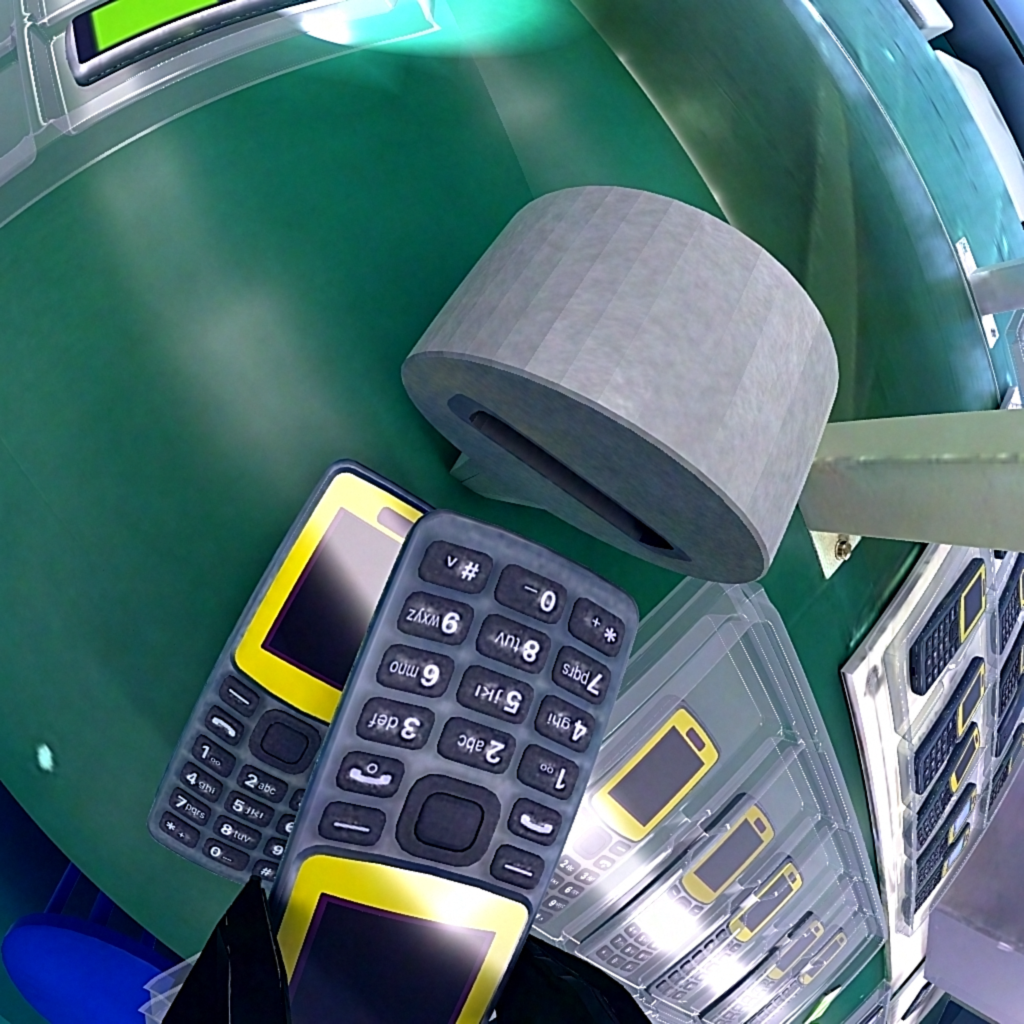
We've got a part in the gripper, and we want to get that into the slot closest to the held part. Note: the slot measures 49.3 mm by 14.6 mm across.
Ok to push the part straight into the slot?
No. Tilt the part's rear end 10° left and 11° farther from the camera, pivoting on its leading end. Twist it 7° clockwise, as seen from its rear end. Then guide it straight in.

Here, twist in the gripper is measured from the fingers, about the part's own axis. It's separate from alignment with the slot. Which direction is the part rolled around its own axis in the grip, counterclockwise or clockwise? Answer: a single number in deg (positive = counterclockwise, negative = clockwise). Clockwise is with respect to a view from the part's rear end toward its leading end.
9

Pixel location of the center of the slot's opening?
(574, 485)

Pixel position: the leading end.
(538, 548)

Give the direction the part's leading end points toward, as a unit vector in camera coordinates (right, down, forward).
[0.33, -0.88, 0.34]

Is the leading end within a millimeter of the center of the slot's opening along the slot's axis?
no

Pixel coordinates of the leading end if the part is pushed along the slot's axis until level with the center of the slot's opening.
(574, 485)

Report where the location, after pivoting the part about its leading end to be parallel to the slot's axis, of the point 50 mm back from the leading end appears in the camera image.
(408, 764)
